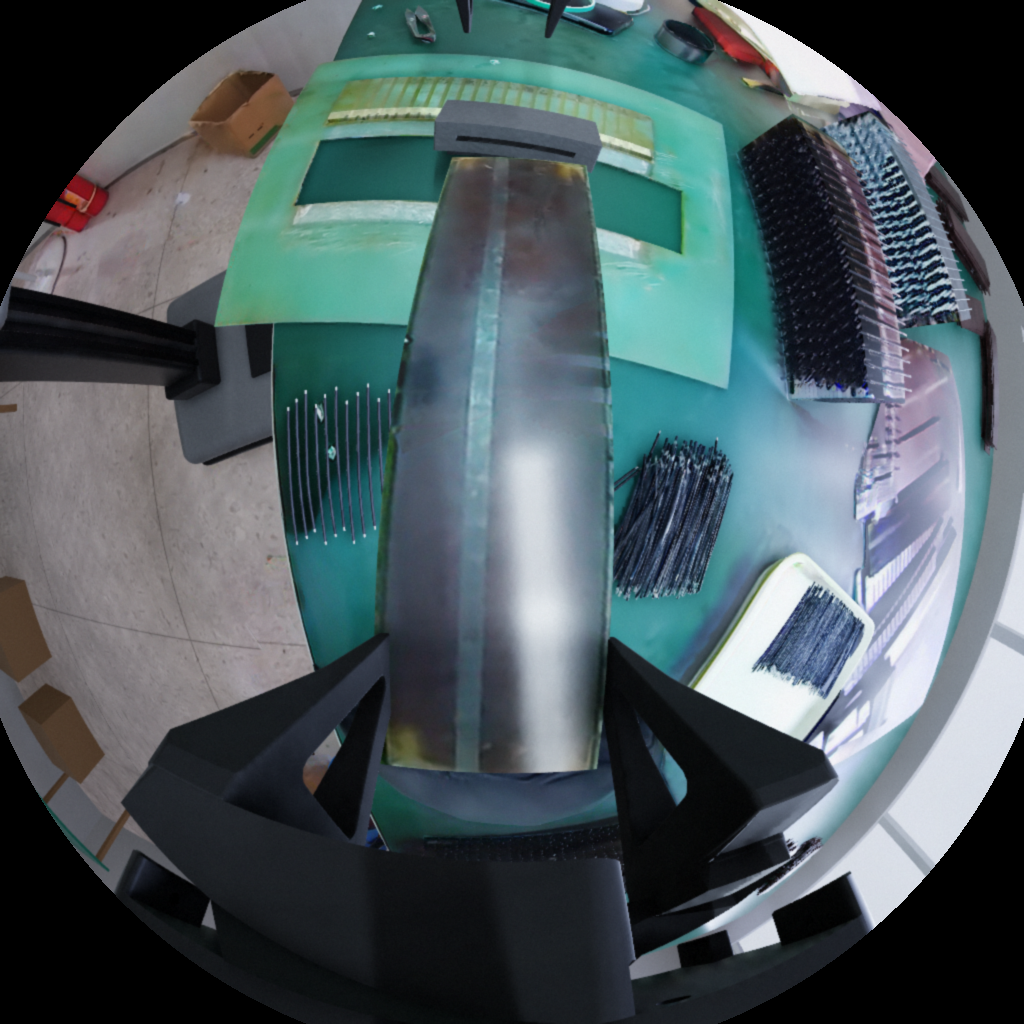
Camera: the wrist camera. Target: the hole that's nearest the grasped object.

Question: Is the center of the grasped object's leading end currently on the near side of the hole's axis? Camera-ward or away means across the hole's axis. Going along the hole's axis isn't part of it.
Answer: yes

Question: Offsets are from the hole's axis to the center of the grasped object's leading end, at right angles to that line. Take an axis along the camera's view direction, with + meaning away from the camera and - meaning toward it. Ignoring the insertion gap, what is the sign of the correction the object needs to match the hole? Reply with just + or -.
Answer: +

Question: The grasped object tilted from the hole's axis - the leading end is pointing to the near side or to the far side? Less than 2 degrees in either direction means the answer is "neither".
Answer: neither

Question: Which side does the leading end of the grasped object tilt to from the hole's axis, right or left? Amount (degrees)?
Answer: 0 degrees

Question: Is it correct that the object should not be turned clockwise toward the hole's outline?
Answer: No

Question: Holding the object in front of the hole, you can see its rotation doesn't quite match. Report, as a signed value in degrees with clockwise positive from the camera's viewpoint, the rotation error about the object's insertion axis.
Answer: -6 degrees

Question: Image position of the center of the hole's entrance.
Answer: (515, 144)

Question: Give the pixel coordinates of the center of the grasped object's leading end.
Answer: (519, 160)

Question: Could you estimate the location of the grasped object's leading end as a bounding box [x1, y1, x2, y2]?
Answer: [452, 156, 586, 169]

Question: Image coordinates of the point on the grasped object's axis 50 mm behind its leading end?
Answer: (515, 209)

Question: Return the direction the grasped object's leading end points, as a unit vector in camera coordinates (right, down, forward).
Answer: [0.04, -0.99, 0.14]

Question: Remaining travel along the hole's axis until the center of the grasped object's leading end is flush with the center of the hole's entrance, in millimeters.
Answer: 32.7 mm

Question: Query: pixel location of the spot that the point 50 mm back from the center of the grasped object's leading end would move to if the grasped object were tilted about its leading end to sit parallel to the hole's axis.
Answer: (515, 207)

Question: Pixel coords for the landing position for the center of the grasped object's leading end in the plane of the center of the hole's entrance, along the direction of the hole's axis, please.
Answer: (521, 138)

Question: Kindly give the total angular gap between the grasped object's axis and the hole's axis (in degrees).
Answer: 1 degree
